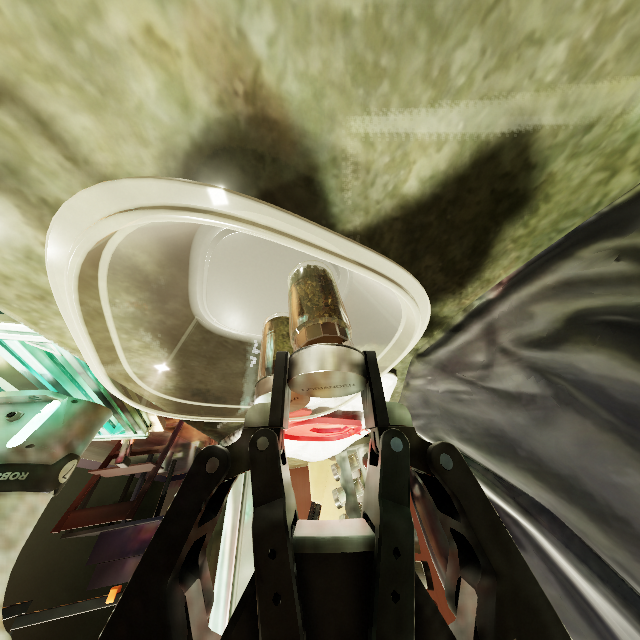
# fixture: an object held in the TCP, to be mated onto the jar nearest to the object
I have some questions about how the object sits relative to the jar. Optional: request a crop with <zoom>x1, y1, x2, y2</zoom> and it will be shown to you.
<zoom>240, 290, 380, 430</zoom>
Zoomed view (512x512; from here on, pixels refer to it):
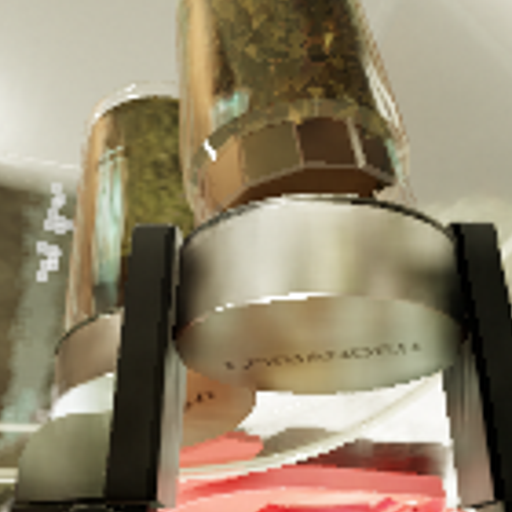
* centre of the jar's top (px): [309, 237]
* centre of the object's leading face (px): [317, 263]
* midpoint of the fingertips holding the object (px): [316, 233]
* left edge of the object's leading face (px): [179, 272]
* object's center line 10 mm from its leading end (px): [320, 325]
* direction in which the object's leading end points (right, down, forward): [-0.02, -0.80, 0.61]
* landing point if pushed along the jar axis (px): [311, 229]
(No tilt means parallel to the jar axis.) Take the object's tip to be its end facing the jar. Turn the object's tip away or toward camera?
away
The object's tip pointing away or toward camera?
toward
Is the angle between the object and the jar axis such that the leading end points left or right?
right
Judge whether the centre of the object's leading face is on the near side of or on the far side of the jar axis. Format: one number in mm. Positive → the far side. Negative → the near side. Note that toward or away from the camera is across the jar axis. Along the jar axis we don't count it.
-2.1
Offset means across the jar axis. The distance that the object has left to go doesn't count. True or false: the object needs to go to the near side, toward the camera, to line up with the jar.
False
